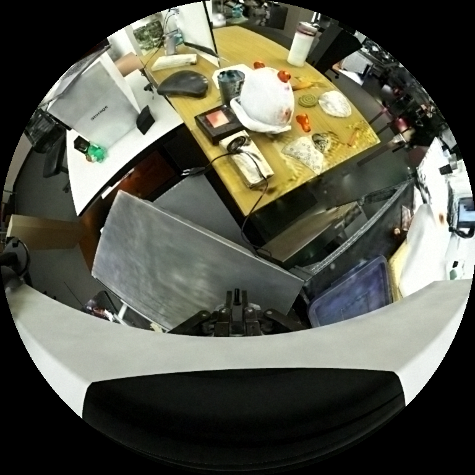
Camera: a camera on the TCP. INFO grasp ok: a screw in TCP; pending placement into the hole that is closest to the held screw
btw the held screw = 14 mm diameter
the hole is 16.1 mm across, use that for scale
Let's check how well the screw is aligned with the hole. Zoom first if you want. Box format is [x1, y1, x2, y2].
[170, 250, 270, 350]
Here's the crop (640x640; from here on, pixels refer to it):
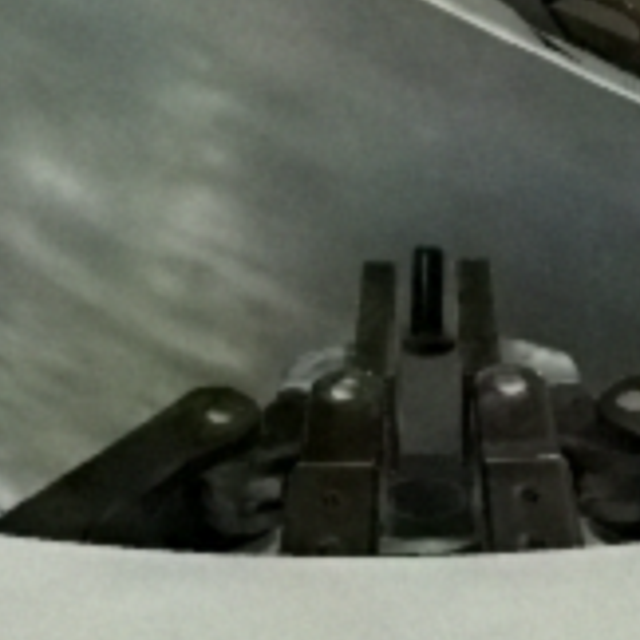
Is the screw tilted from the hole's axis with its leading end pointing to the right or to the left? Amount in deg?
0°
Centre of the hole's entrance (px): [423, 497]
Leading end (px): [425, 354]
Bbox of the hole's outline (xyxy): [384, 478, 463, 516]
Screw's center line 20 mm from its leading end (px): [427, 255]
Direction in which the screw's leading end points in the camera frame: [-0.02, 0.99, -0.12]
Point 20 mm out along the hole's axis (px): [425, 413]
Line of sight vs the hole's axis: 60°
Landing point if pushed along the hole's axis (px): [423, 504]
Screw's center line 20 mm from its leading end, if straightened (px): [427, 258]
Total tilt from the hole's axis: 6°
